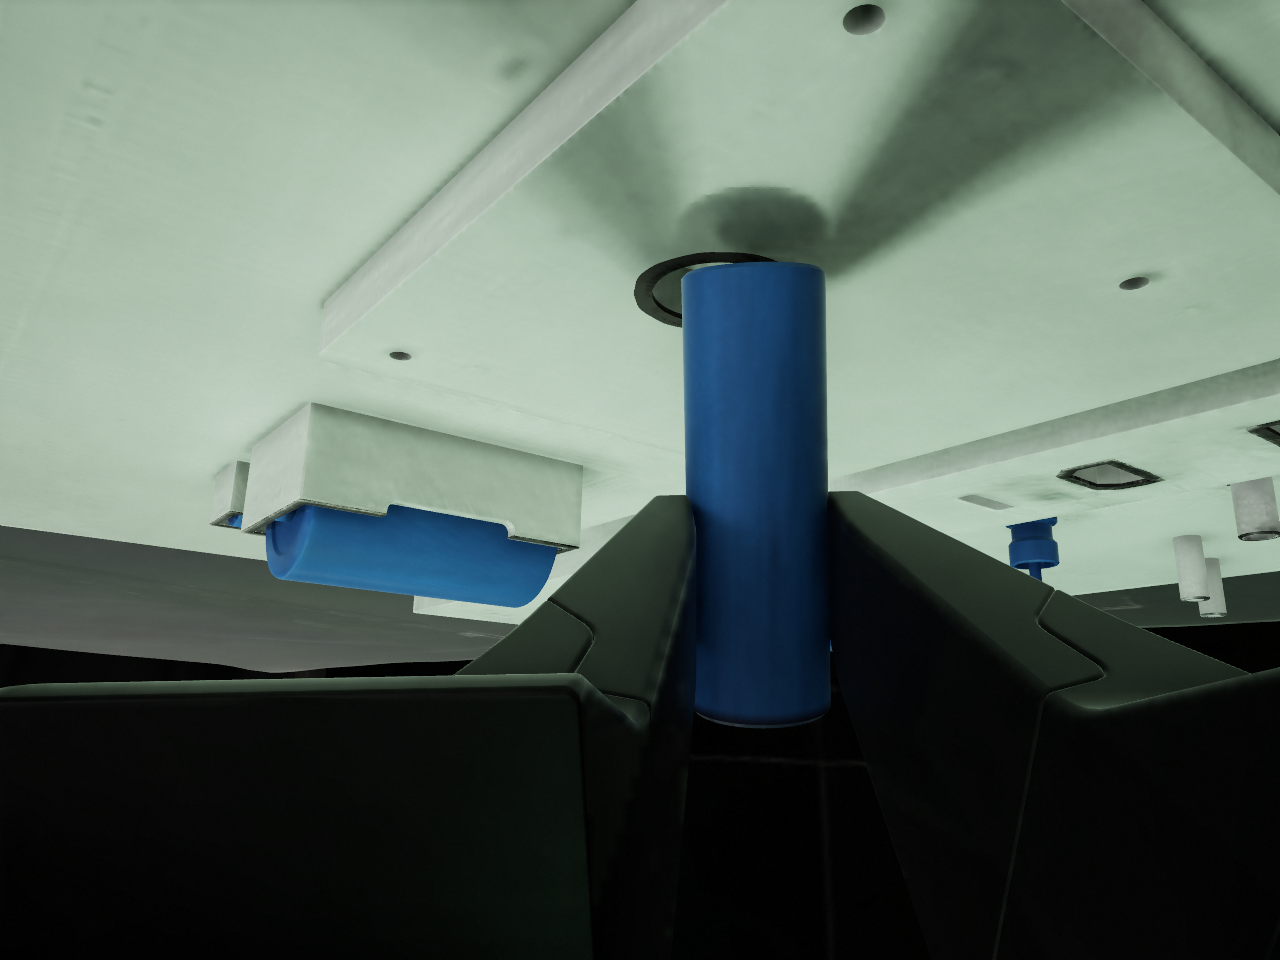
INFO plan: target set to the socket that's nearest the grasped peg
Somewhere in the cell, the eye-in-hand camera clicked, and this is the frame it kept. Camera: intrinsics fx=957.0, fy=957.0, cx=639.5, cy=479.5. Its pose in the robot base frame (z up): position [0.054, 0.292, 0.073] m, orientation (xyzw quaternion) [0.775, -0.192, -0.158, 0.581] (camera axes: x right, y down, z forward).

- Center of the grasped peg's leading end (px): [752, 272]
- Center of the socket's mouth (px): [717, 294]
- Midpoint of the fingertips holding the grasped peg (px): [740, 537]
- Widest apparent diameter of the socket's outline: 132 px
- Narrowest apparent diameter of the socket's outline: 61 px
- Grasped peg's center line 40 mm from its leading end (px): [758, 626]
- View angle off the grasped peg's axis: 82°
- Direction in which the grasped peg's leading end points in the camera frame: [-0.02, -1.00, -0.06]
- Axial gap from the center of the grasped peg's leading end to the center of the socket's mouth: 5.8 mm
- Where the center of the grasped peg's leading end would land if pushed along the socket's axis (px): [752, 226]
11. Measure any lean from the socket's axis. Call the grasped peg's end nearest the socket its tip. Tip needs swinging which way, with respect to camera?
Away from the camera.
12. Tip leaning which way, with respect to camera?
Toward the camera.
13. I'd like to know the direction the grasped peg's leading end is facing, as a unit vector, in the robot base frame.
[0.12, 0.31, -0.94]
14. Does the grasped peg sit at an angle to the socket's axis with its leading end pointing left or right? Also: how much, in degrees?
Left, 1°
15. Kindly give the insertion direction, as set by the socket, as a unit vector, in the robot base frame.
[0.00, 0.00, -1.00]
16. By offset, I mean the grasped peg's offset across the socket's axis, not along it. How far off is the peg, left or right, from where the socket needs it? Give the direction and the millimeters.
4.2 mm right
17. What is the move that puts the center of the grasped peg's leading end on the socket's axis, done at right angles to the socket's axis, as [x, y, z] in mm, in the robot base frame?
[-10.4, -13.6, 0.0]
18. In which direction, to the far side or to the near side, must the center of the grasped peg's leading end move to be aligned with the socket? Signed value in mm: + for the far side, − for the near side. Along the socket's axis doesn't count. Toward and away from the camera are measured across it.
16.6
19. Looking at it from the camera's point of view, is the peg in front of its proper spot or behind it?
front
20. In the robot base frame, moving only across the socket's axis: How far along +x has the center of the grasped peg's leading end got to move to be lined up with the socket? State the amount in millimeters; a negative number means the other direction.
-10.4
